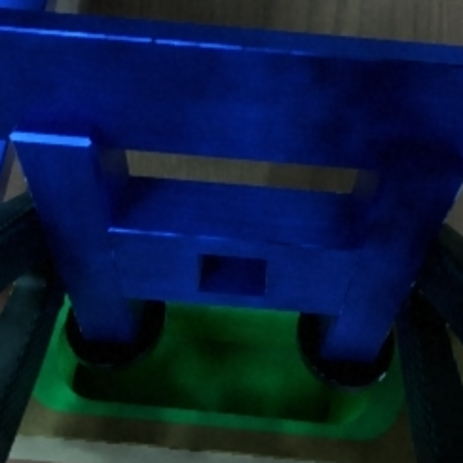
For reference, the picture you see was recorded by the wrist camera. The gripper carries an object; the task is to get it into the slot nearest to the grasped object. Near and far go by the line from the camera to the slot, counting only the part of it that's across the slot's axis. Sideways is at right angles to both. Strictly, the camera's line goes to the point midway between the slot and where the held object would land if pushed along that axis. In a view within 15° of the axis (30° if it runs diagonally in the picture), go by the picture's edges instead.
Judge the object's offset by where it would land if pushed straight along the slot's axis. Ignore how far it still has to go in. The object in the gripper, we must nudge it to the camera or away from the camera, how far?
To the camera, 2 mm.

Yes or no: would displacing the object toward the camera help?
Yes

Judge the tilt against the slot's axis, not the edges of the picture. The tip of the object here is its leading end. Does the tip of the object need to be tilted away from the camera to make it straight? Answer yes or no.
yes

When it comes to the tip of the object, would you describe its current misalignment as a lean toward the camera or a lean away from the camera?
Toward

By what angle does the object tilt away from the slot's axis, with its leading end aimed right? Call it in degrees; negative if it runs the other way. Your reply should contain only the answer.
10.2

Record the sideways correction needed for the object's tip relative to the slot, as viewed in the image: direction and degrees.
Left, 10.2°
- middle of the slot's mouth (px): (222, 351)
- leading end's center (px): (230, 331)
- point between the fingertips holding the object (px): (237, 222)
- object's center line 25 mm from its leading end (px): (234, 272)
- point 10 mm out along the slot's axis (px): (228, 339)
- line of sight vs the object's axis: 24.7°
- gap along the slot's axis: 9 mm
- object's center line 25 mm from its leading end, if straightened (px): (249, 292)
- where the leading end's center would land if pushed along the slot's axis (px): (225, 342)
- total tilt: 11.4°
